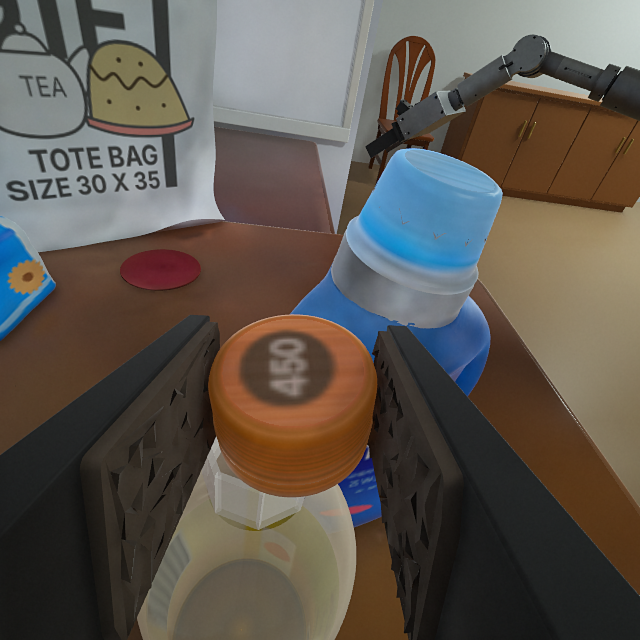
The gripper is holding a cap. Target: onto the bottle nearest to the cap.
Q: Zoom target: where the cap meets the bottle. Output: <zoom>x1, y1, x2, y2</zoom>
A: <zoom>150, 240, 490, 580</zoom>
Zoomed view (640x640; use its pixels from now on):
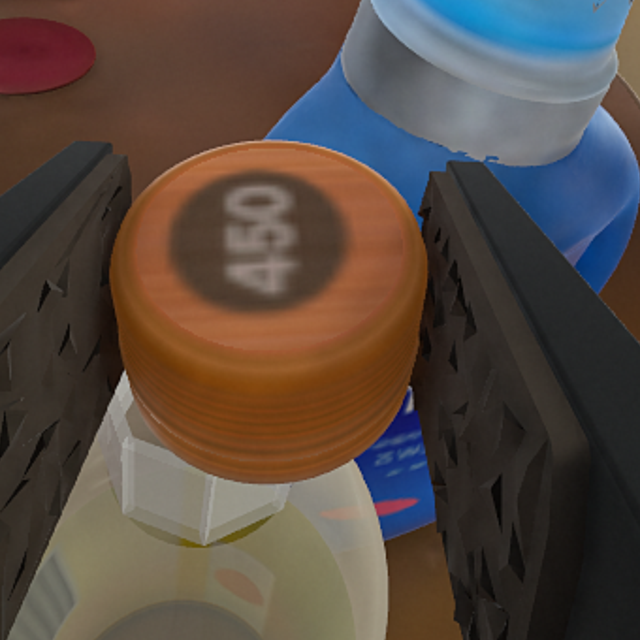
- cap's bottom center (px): [271, 345]
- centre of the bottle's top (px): [213, 369]
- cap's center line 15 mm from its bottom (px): [271, 261]
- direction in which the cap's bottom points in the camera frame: [-0.04, 0.74, 0.67]
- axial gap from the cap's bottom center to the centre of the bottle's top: 5 mm
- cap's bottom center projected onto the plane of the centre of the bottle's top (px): [266, 372]
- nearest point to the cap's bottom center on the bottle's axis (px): [216, 342]
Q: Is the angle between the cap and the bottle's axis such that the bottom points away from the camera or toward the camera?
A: away
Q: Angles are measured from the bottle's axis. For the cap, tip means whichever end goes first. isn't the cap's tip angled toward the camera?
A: no
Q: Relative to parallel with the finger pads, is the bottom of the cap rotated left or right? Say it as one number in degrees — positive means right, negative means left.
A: 1
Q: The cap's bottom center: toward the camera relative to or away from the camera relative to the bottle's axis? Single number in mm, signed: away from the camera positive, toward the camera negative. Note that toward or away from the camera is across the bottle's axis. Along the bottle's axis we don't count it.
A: 1
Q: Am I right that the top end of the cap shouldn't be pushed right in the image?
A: No
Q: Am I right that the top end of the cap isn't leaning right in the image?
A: Yes
